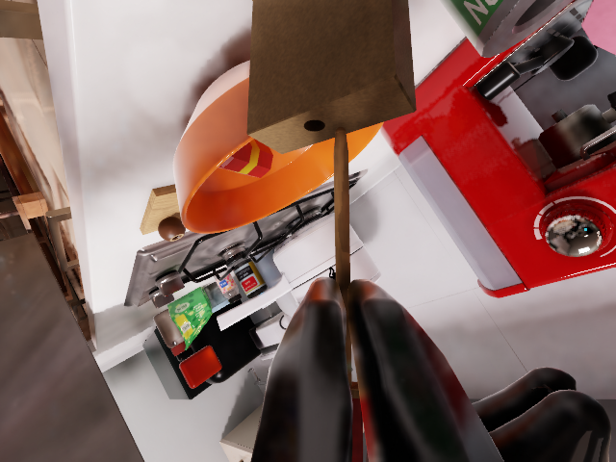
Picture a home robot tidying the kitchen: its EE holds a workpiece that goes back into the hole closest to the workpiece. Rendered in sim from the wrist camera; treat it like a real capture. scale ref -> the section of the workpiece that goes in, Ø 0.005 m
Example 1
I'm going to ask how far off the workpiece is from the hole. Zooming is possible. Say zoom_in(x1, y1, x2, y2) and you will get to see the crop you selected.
zoom_in(280, 80, 390, 190)
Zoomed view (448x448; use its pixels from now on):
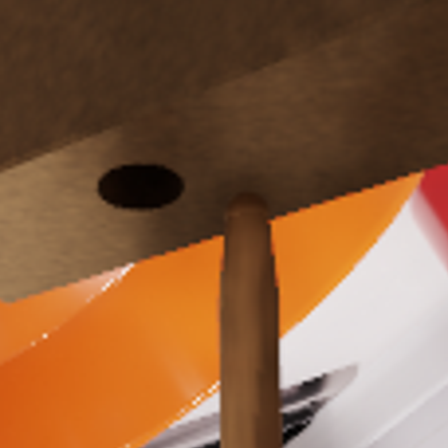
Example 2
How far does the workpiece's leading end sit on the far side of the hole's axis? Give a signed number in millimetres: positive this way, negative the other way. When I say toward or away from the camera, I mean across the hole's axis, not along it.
-0.6
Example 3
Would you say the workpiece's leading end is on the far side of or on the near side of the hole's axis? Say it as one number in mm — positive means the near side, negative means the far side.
0.6
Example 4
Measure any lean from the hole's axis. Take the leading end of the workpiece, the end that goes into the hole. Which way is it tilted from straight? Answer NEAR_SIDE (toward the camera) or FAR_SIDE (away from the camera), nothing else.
NEAR_SIDE
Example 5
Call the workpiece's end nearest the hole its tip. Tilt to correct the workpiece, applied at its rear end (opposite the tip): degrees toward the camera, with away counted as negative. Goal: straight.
16°
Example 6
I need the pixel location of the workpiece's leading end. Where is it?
(247, 191)
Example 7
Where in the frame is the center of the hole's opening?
(140, 187)
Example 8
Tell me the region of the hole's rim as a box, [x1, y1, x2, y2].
[96, 163, 184, 210]
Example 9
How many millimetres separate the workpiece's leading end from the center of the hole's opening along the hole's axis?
1.1 mm
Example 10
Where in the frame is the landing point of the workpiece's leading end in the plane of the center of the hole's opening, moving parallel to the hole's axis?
(246, 179)
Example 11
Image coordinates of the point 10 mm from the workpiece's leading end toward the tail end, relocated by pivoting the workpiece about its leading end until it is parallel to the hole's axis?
(249, 308)
